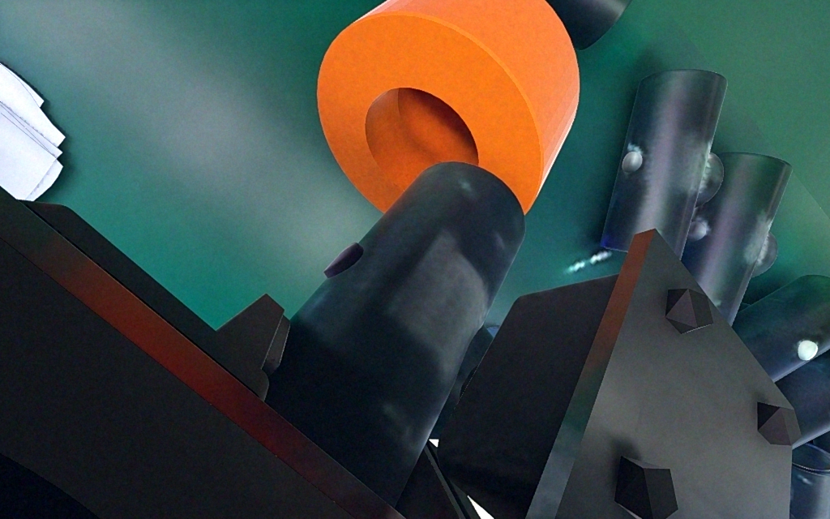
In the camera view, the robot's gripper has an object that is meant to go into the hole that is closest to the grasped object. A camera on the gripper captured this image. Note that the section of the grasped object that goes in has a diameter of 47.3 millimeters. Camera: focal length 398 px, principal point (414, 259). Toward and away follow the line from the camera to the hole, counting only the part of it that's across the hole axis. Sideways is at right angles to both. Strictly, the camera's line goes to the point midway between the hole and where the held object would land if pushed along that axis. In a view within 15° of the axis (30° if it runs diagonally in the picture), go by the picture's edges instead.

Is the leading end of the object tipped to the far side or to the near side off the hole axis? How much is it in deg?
Far side, 4 deg
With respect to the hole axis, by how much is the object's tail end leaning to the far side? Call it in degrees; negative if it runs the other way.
-4
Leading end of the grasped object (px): (466, 214)
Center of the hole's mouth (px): (419, 150)
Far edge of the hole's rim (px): (398, 186)
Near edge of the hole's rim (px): (446, 103)
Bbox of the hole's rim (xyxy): [365, 87, 478, 201]
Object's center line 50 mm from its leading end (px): (404, 307)
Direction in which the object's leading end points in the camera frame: [0.46, -0.64, 0.61]
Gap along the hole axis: 17.4 mm
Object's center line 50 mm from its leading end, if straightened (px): (403, 314)
